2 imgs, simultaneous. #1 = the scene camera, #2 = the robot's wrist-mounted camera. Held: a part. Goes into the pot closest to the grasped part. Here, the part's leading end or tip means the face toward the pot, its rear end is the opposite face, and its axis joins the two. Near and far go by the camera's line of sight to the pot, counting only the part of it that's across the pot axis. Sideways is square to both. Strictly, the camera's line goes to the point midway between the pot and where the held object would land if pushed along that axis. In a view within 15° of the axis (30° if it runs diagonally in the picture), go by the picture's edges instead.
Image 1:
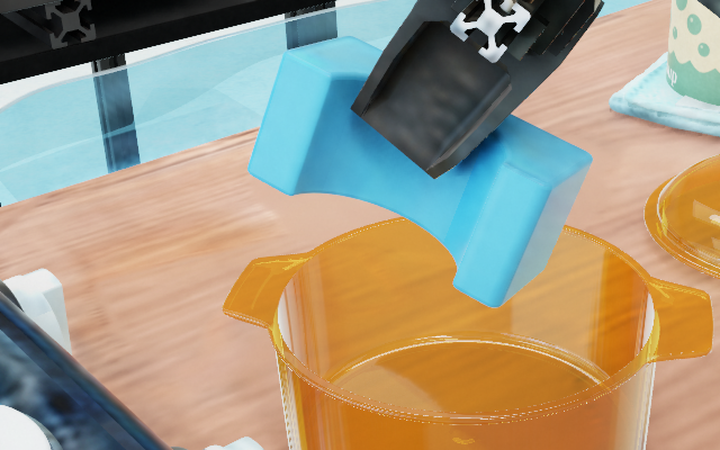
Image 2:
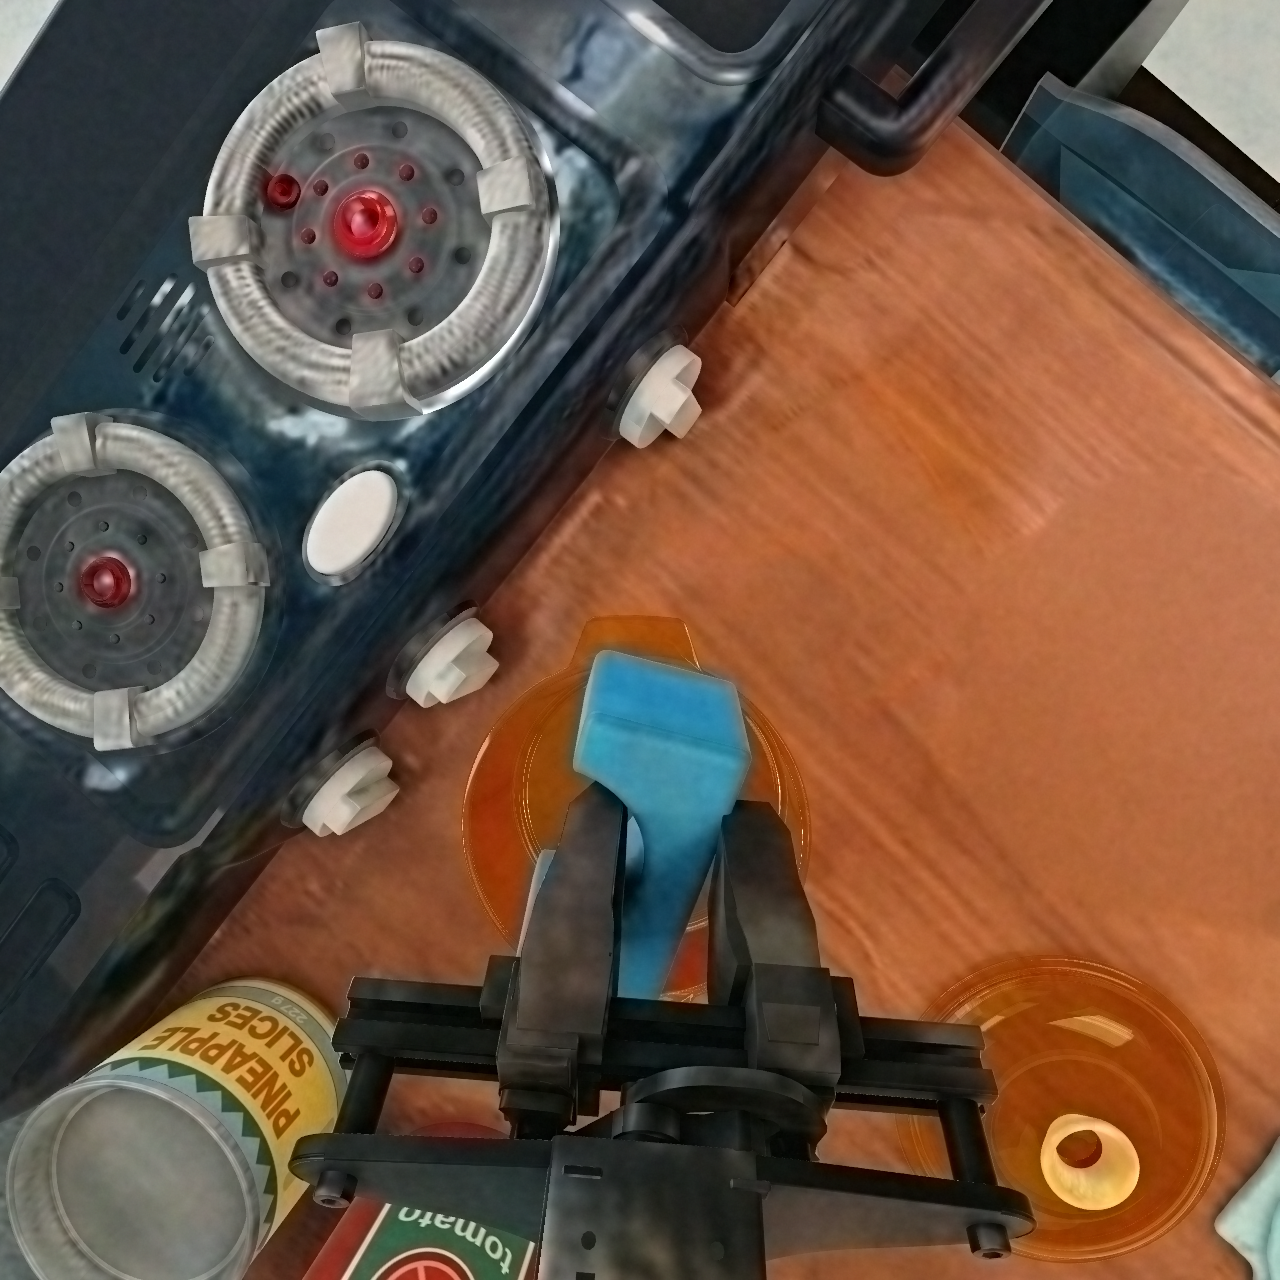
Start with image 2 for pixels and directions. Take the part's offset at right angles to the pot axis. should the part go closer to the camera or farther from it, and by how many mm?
farther from the camera, 14.4 mm
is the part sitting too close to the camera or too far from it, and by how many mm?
too close to the camera, 14.4 mm
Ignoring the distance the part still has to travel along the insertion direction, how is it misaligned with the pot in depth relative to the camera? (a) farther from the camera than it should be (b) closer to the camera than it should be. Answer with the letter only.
b
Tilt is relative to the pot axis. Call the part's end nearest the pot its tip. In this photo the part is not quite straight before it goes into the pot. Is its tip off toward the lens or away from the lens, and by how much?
Toward the lens, 16°
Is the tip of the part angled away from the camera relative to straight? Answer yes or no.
no
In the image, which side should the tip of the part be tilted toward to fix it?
Right
